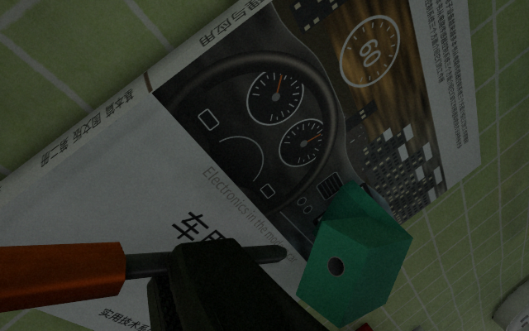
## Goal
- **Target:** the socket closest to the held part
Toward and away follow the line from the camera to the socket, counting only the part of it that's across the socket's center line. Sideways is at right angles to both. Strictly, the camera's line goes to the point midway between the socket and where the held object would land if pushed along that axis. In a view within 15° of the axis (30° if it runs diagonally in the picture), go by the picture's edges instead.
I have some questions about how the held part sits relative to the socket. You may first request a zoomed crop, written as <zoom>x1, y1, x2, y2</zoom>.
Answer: <zoom>220, 181, 370, 331</zoom>
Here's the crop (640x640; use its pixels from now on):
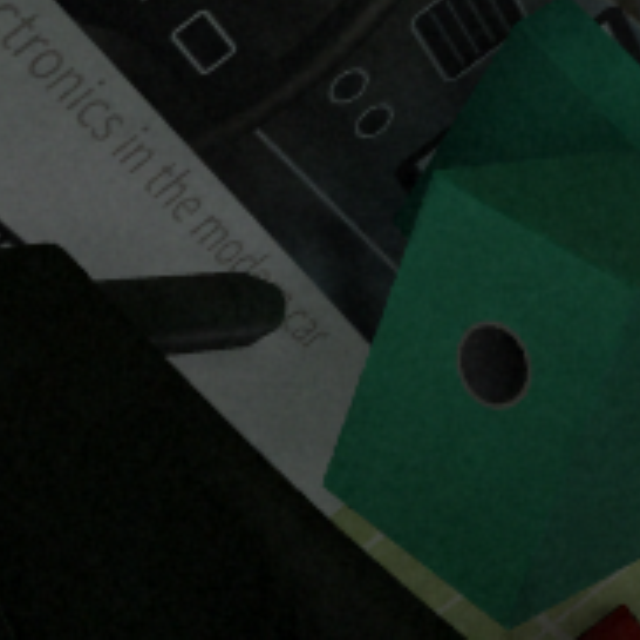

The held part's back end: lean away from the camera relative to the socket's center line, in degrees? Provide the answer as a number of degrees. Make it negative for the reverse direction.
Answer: 2

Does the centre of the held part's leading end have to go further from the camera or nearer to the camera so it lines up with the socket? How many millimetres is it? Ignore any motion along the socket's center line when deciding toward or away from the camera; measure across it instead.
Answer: nearer, 1.2 mm

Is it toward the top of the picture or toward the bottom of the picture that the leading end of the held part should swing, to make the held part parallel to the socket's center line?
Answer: up

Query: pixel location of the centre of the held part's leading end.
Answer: (268, 306)

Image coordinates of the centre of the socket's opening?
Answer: (493, 364)

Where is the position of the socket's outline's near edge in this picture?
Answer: (525, 357)

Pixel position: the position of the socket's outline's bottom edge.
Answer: (504, 403)

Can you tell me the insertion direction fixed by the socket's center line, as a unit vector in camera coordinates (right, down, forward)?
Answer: [0.66, 0.05, 0.75]

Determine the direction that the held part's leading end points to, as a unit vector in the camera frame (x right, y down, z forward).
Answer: [0.70, 0.11, 0.71]

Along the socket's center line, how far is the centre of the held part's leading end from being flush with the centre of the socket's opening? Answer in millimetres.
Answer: 29.0 mm

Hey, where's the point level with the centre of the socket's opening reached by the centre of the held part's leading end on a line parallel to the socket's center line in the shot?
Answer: (456, 269)

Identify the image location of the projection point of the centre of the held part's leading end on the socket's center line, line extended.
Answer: (307, 419)
